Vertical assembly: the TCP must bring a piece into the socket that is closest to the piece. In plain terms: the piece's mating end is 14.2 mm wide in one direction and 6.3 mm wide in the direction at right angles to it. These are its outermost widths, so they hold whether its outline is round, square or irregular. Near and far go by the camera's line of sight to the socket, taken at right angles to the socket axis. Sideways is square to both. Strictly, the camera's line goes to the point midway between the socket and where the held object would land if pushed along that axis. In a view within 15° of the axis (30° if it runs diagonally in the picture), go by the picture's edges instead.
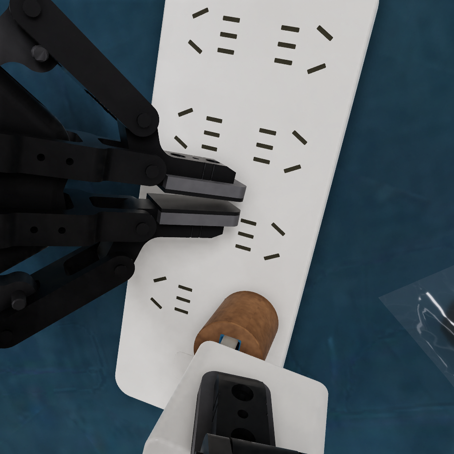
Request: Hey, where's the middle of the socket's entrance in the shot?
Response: [227, 355]

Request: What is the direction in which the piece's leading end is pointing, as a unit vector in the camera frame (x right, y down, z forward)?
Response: [0.26, -0.31, 0.91]

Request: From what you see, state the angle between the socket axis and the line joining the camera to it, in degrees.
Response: 34°

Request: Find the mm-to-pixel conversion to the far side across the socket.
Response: 2.0

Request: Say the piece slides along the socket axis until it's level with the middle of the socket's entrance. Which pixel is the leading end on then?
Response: [229, 346]

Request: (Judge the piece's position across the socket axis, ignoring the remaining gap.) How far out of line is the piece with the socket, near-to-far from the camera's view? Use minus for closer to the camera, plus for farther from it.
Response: -4.4 mm

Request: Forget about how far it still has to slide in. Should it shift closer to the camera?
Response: No

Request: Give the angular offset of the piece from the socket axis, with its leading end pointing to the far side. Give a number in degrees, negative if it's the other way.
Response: -3

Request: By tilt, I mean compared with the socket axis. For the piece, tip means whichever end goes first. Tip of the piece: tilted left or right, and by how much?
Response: Left by 4°

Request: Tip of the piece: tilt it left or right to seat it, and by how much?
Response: Right by 4°
